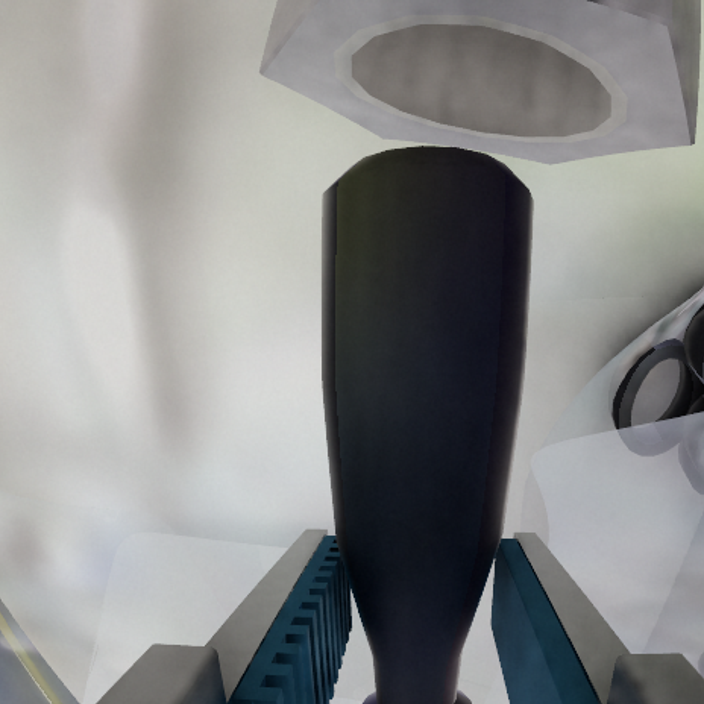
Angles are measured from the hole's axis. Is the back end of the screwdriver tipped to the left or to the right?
right

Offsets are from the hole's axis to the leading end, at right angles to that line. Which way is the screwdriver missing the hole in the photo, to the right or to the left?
It's missing it to the left.

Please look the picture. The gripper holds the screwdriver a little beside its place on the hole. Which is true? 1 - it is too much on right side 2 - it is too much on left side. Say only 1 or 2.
2

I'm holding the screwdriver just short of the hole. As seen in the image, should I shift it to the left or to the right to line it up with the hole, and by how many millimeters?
To the right, 4.9 mm

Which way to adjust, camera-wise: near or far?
Near.

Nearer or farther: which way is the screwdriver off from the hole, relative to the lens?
Farther
